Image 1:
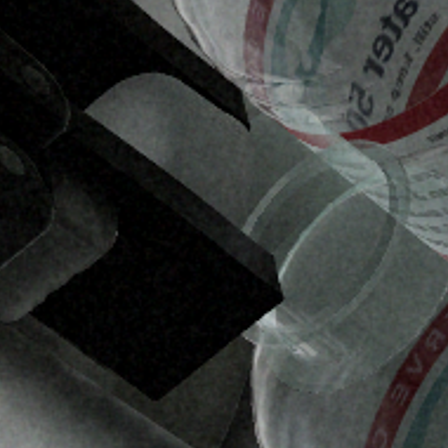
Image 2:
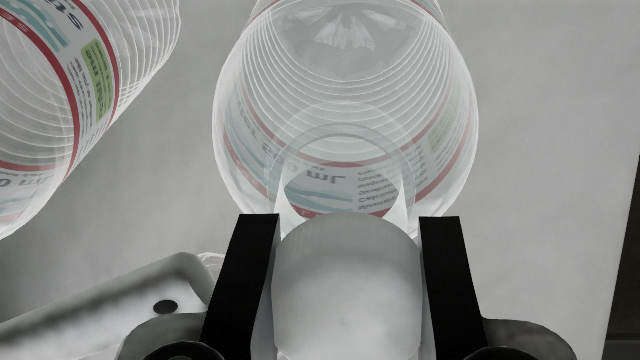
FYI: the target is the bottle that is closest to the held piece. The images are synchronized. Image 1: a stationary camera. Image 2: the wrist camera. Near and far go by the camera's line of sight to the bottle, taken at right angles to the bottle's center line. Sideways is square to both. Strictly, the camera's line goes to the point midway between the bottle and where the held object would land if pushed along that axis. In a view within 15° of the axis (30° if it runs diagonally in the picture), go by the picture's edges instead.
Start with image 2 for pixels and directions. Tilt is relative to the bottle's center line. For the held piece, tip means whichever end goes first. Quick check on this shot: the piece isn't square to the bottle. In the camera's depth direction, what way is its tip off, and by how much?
Toward the camera, 2°
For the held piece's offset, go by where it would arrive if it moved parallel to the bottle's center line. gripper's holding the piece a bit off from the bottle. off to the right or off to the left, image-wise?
to the right
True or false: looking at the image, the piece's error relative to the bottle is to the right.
True
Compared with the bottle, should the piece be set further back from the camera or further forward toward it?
Further forward
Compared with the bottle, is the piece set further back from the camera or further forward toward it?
Further back
